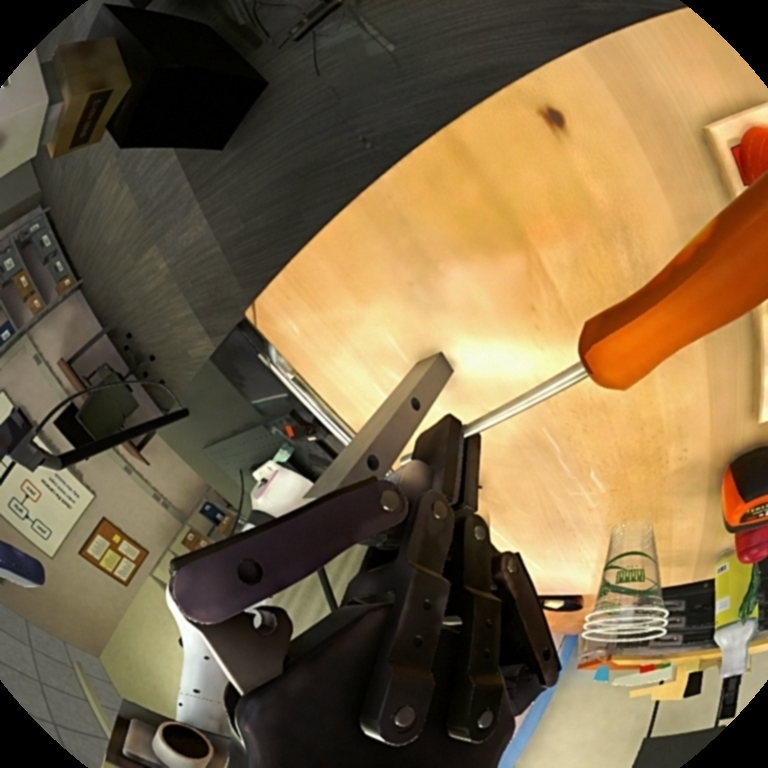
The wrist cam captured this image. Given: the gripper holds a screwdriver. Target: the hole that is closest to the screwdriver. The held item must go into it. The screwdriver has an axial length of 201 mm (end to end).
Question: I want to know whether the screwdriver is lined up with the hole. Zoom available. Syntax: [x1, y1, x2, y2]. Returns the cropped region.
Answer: [320, 430, 420, 530]
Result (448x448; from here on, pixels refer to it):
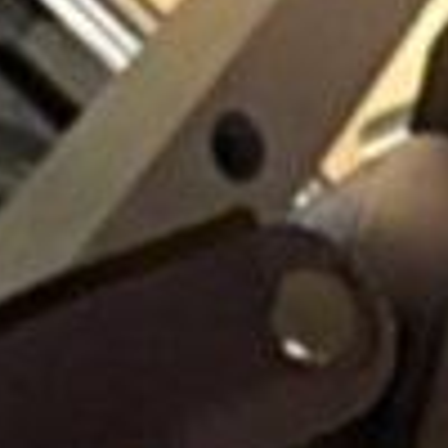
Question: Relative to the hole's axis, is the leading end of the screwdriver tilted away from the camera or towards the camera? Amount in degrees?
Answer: Hard to tell from this view: probably between 7.0 degrees towards and 31.0 degrees away. I'd look again from closer, or from another side.
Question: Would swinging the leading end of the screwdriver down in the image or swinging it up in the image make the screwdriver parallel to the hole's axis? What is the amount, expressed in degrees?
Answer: Hard to tell from this view: probably between 27.0 degrees up and 10.0 degrees down. A closer look or another angle would help.
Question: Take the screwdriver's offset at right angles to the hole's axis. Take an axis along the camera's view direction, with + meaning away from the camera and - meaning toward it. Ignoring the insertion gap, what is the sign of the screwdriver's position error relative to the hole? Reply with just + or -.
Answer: -
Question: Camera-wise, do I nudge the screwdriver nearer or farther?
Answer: farther
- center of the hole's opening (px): (237,146)
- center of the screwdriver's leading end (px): (373,141)
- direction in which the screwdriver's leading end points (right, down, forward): [-0.54, 0.46, 0.70]
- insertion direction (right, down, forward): [-0.68, 0.29, 0.67]
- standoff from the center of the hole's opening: 22.3 mm
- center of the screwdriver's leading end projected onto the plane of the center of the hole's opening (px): (229,166)
